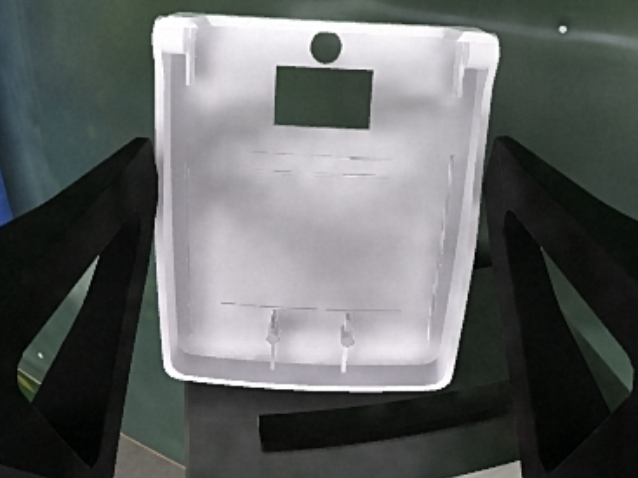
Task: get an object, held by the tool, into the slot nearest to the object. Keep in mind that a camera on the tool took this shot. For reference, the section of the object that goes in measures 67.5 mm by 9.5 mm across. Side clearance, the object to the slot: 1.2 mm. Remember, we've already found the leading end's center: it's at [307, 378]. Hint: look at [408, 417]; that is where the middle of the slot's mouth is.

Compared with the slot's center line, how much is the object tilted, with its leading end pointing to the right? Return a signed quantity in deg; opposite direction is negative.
1

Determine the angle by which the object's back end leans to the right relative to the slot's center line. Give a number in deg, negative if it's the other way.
-1

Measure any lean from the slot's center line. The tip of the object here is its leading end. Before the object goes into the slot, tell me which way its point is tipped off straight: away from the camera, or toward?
Toward

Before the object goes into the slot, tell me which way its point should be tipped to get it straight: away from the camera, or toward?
Away

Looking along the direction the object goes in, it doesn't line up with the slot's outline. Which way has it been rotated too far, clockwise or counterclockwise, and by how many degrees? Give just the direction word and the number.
clockwise 10

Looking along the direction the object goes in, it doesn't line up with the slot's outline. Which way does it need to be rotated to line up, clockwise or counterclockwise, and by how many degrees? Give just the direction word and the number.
counterclockwise 10

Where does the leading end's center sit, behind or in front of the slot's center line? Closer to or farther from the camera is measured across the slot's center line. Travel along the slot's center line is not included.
behind

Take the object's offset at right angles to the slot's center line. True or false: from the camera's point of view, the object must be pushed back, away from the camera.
False
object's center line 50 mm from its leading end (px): [318, 198]
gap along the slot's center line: 5 mm
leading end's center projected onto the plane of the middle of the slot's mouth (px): [306, 391]
